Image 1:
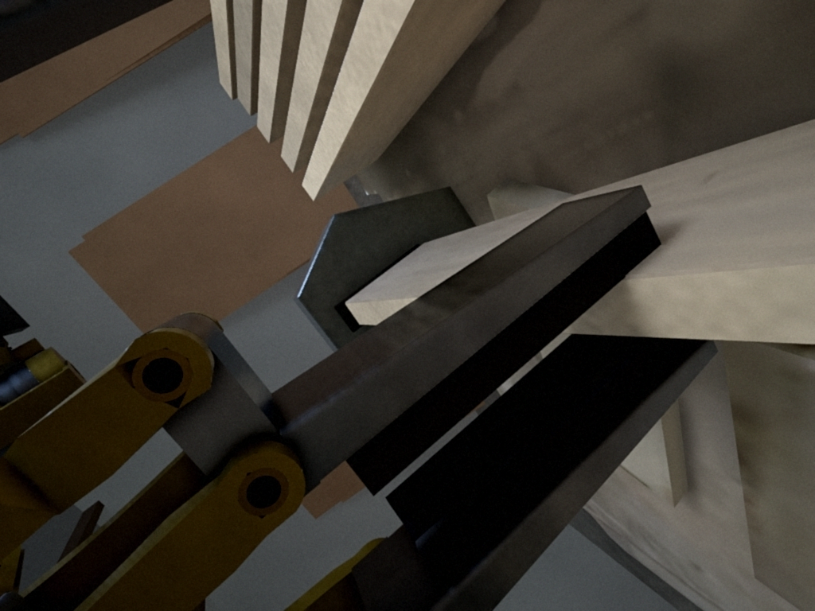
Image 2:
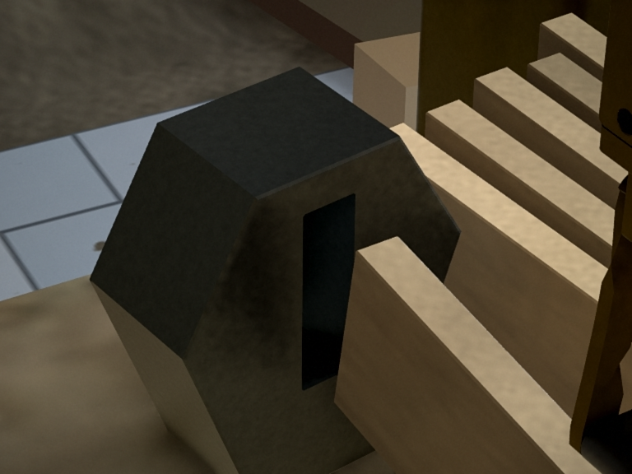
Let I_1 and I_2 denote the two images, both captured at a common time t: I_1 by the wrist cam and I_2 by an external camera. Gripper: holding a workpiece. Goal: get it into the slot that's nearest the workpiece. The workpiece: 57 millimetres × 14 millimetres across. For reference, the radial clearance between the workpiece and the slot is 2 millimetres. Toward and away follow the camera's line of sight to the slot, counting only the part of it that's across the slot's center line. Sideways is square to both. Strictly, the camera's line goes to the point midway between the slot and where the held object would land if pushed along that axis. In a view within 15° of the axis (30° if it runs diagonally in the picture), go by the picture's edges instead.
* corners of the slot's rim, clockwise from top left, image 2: [303, 215], [355, 192], [351, 367], [301, 391]
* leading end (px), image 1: [393, 282]
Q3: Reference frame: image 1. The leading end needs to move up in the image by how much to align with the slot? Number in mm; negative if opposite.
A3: -2
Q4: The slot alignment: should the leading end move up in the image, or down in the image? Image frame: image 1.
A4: down
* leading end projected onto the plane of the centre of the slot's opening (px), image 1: [386, 283]
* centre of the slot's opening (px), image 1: [386, 287]
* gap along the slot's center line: 14 mm
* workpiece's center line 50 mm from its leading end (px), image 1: [441, 274]
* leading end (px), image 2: [364, 320]
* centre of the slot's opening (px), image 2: [328, 294]
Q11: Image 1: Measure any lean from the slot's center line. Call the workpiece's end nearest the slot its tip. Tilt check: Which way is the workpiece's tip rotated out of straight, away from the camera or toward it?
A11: The tip is rotated 9° toward the camera.
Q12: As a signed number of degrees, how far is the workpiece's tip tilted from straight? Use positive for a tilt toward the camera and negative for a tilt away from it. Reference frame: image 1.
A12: +9°
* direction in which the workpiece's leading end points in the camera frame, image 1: [-0.44, 0.02, 0.90]
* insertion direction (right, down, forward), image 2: [-0.61, -0.46, 0.64]
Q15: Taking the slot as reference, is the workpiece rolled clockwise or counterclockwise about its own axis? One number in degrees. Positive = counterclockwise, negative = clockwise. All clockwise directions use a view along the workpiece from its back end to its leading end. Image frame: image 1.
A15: -1
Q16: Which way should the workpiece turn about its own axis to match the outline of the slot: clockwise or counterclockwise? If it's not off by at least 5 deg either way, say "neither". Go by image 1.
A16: neither
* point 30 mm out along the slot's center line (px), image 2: [396, 347]
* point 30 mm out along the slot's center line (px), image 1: [402, 284]
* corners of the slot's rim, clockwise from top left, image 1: [333, 307], [418, 243], [436, 268], [353, 333]
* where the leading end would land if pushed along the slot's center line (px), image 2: [332, 295]
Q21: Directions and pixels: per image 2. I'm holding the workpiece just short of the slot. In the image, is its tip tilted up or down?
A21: Up
